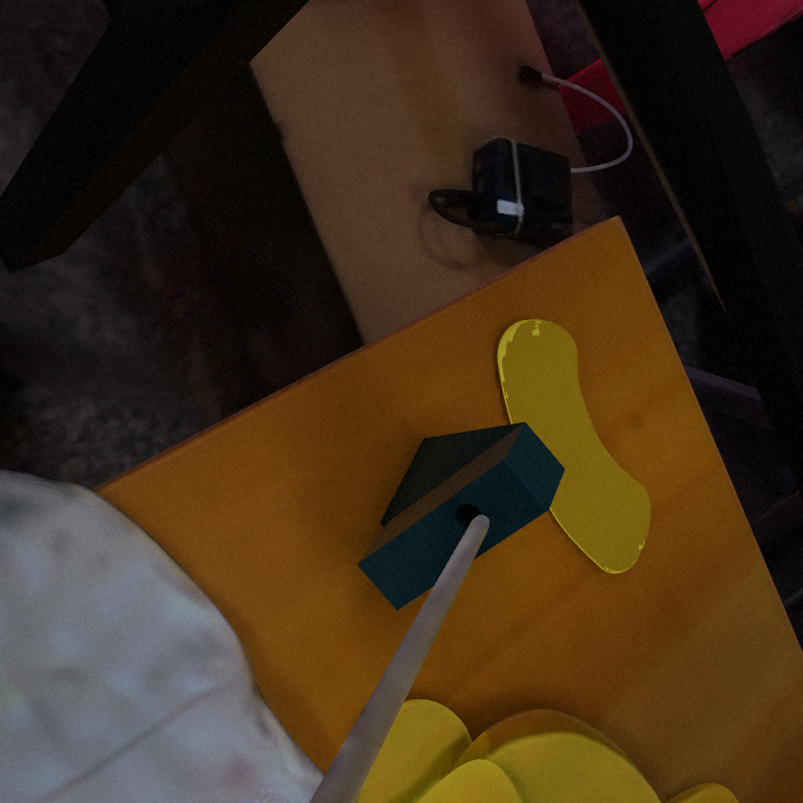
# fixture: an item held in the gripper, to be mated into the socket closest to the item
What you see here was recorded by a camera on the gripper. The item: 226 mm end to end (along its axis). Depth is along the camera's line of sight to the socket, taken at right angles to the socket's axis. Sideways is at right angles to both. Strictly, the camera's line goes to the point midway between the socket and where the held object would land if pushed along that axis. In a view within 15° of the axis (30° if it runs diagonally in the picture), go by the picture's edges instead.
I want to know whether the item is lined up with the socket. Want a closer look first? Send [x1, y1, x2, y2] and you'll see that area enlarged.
[430, 490, 540, 600]
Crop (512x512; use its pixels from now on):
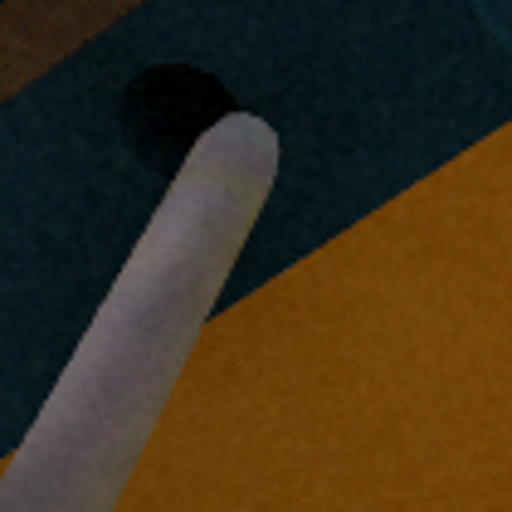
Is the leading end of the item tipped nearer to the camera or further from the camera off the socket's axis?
Nearer
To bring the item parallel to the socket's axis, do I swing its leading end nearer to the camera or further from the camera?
Further
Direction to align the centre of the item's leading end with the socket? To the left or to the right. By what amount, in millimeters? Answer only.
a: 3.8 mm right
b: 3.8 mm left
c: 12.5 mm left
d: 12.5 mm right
b
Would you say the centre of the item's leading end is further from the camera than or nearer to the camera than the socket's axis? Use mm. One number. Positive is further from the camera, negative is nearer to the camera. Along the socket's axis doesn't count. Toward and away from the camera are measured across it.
-1.8
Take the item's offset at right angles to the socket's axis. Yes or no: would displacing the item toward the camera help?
No
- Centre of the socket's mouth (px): (181, 122)
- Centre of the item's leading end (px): (249, 135)
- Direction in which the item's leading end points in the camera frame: [0.34, -0.40, 0.85]
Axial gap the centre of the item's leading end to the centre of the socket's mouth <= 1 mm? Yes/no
Yes
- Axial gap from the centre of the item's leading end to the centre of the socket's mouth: 0.5 mm
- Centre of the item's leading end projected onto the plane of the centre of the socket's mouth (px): (251, 131)
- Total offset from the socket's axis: 4.2 mm
